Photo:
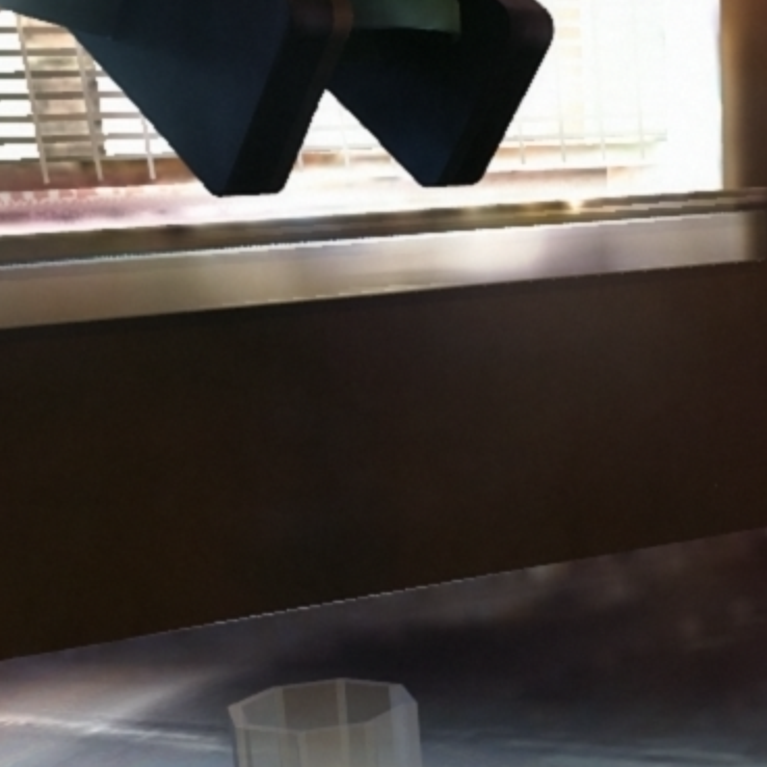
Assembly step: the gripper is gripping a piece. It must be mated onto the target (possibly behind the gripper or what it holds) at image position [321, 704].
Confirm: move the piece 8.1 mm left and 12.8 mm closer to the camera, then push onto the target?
Yes. It's already straight, so go ahead.
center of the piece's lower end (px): (341, 49)
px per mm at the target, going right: 9.4
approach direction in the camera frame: [0.07, 0.96, 0.25]
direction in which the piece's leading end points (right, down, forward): [0.08, 0.96, 0.26]
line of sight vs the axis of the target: 74 deg
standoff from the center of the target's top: 66.6 mm
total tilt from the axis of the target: 0 deg
